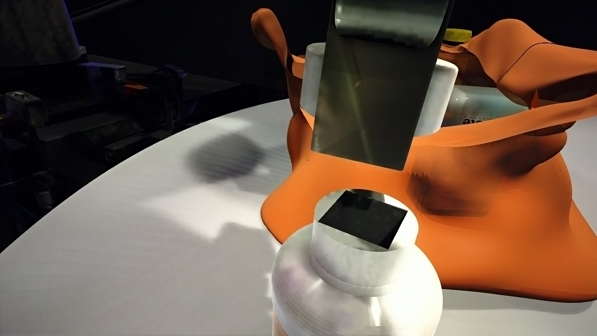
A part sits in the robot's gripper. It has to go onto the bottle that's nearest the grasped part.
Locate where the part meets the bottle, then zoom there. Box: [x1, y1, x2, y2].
[240, 0, 520, 280]
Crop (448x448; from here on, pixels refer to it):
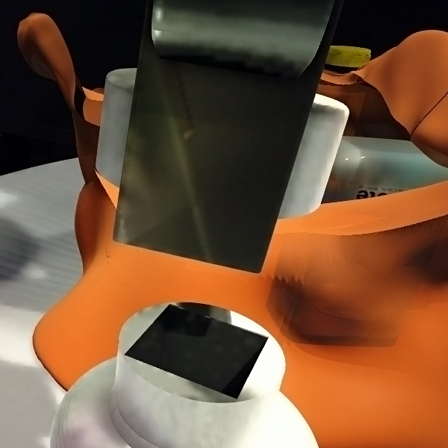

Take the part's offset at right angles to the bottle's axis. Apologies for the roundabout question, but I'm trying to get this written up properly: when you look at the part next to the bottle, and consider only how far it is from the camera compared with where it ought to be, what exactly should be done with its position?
Move it closer to the camera

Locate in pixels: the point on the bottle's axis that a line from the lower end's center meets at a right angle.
(227, 197)

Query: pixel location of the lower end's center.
(205, 177)

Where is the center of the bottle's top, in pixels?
(200, 345)

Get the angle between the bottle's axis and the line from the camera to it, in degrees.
55°

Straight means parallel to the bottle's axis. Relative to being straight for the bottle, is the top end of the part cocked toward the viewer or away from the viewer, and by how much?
Away from the viewer, 3°

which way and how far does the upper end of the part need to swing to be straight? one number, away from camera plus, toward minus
-3°

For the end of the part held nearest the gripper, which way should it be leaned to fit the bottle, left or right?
left

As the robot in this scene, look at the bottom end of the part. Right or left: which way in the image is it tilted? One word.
left

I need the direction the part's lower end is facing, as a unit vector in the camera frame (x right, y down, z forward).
[-0.11, 0.89, 0.45]

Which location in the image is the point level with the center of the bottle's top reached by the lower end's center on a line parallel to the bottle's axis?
(183, 316)

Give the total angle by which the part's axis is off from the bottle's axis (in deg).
4°
